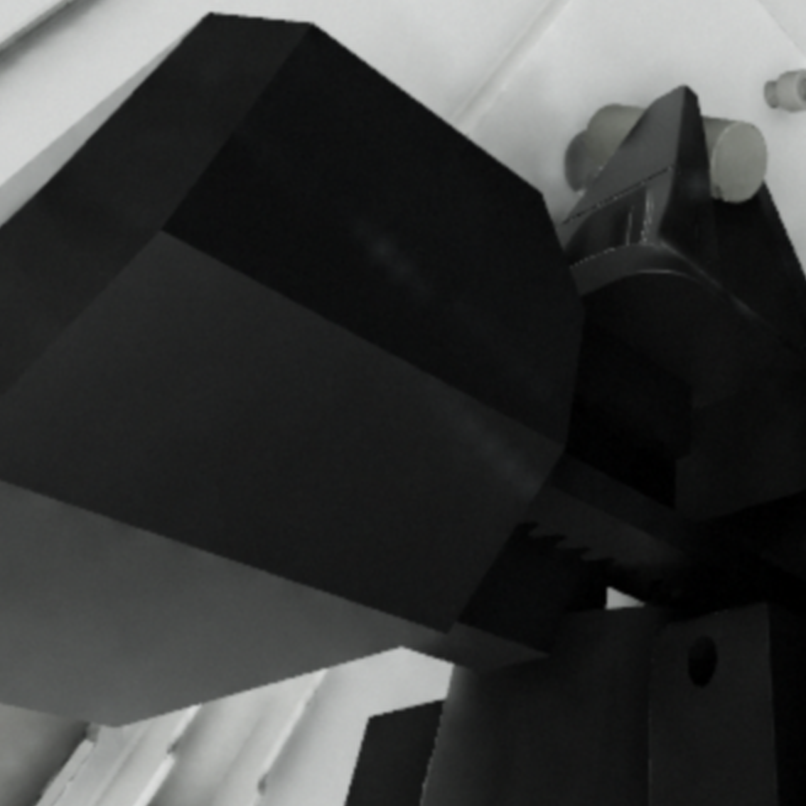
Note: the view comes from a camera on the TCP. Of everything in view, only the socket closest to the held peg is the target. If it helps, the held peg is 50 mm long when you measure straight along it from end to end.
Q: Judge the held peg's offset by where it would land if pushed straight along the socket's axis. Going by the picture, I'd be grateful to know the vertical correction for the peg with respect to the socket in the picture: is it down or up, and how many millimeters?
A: Down, 6.5 mm
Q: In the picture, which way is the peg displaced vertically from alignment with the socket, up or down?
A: Up
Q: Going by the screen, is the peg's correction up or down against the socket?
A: The correction is down on the screen.
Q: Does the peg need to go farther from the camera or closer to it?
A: Closer to the camera, by 3.7 mm.
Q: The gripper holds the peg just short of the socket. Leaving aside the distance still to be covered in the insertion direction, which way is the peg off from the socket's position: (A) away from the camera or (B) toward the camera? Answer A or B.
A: A
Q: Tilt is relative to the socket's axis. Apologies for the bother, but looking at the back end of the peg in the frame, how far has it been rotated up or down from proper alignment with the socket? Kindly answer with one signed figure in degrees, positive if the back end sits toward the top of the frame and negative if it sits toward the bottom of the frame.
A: -8.6°
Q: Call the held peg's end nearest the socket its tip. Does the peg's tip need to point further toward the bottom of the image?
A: Yes
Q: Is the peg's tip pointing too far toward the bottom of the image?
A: No
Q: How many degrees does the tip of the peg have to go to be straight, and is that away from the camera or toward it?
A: 2.2°, toward the camera
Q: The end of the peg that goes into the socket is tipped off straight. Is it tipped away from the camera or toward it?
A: away
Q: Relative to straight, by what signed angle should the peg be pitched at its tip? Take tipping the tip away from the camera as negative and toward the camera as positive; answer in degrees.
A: +2.2°
